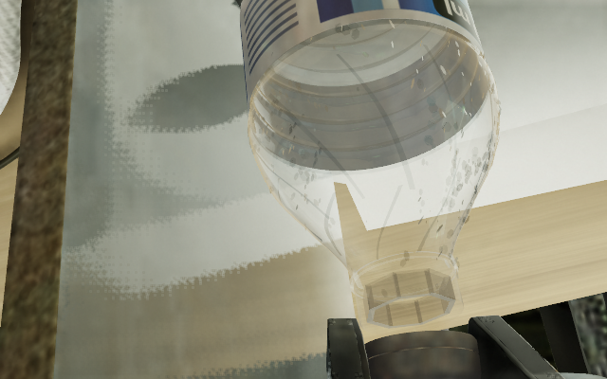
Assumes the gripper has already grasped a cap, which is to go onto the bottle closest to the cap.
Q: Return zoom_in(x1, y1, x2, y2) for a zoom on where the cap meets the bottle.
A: zoom_in(350, 209, 520, 379)
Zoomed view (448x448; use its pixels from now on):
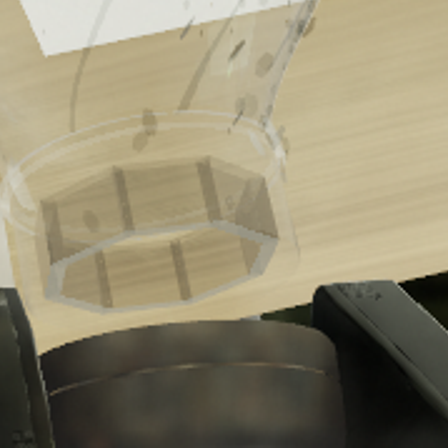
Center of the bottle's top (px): (159, 270)
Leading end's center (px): (177, 358)
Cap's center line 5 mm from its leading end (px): (184, 417)
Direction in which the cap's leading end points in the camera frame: [-0.06, -0.90, 0.43]
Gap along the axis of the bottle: 7.5 mm
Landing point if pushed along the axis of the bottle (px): (160, 276)
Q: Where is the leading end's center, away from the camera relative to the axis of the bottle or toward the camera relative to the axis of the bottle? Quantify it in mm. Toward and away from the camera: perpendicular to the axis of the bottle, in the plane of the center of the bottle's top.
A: Away, 1.5 mm
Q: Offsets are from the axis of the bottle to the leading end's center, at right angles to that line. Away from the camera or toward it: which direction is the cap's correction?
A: Toward the camera.
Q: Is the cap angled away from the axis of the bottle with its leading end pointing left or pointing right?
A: Right
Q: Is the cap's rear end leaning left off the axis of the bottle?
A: Yes
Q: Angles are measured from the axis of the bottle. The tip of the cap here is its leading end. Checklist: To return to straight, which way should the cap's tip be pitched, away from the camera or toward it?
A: The tip should be pitched 5° away from the camera.
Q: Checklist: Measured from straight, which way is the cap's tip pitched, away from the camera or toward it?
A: The tip is pitched 5° toward the camera.
